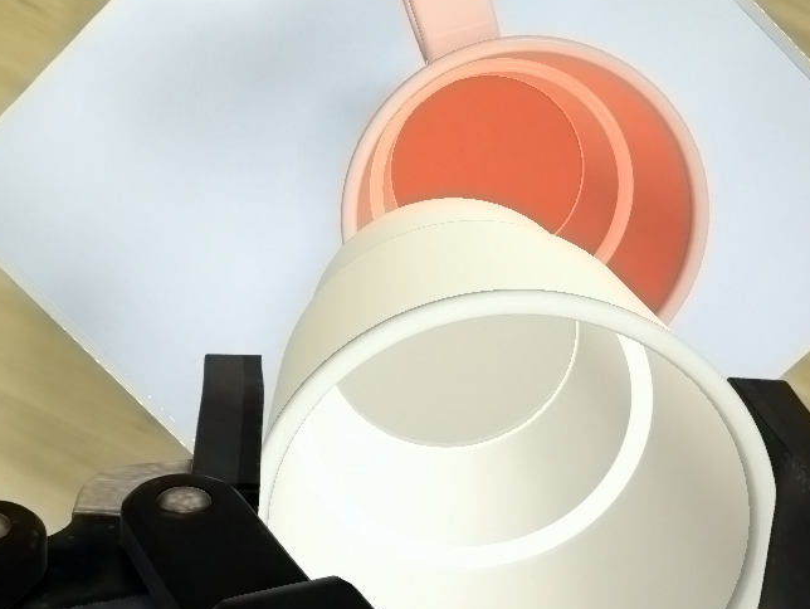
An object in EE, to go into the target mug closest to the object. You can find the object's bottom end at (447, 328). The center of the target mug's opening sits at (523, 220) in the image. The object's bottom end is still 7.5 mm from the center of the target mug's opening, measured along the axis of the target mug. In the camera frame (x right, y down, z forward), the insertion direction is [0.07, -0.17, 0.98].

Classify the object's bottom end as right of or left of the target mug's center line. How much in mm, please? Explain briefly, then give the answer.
Leading end at (447, 328), target mug at (523, 220)
Gap along the axis ≈ 7.5 mm
Pushed straight in, it lands at (444, 317)
Its miss has a component of 75.8 px left
Scale that way ≈ 5.86 px/mm
Offset = 75.8 / 5.86 = 12.9 mm
=> left, 12.9 mm
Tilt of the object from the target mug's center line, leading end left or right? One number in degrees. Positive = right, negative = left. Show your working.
Leading end at (447, 328)
50 mm back along its center line: (489, 475)
If it were straight, that would be at (474, 429)
The difference has a component of 16.4 px right
At about 7.83 px/mm, that's 16.4 / 7.83 = 2.1 mm
Its back end leans asin(2.1 / 50) = 2° that way, so its leading end points left
=> -2
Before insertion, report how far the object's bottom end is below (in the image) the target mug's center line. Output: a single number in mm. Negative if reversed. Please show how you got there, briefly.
Leading end at (447, 328), target mug at (523, 220)
Gap along the axis ≈ 7.5 mm
Pushed straight in, it lands at (444, 317)
Its miss has a component of 99.0 px down in the image
Scale that way ≈ 5.68 px/mm
Offset = 99.0 / 5.68 = 17.4 mm
=> +17.4
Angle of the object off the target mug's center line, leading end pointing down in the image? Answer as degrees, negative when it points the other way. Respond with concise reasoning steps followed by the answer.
Leading end at (447, 328)
50 mm back along its center line: (489, 475)
If it were straight, that would be at (474, 429)
The difference has a component of 47.1 px down in the image
At about 7.4 px/mm, that's 47.1 / 7.4 = 6.4 mm
Its back end leans asin(6.4 / 50) = 7° that way, so its leading end points up in the image
=> -7
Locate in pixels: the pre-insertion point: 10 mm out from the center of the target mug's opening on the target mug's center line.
(531, 230)
